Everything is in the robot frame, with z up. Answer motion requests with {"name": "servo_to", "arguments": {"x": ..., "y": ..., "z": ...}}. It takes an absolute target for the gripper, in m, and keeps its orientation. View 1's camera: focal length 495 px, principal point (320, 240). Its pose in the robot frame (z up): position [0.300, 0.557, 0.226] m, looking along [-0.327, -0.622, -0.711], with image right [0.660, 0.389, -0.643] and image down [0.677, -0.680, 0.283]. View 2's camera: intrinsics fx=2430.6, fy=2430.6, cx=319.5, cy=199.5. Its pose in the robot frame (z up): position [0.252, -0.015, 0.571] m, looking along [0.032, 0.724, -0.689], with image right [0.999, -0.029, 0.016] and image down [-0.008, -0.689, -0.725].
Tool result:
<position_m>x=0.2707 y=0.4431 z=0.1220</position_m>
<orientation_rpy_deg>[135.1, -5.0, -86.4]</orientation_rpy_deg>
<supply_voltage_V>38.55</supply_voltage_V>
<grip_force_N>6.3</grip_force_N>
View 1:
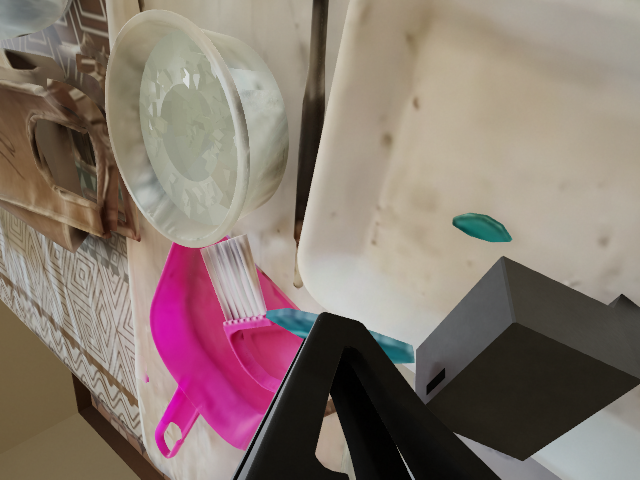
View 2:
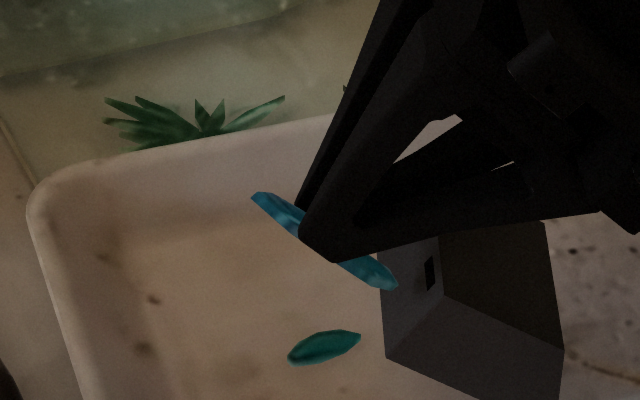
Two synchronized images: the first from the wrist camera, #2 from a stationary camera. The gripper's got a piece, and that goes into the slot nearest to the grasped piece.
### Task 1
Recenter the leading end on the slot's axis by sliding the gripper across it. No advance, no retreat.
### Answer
{"name": "servo_to", "arguments": {"x": 0.2748, "y": 0.4451, "z": 0.1283}}
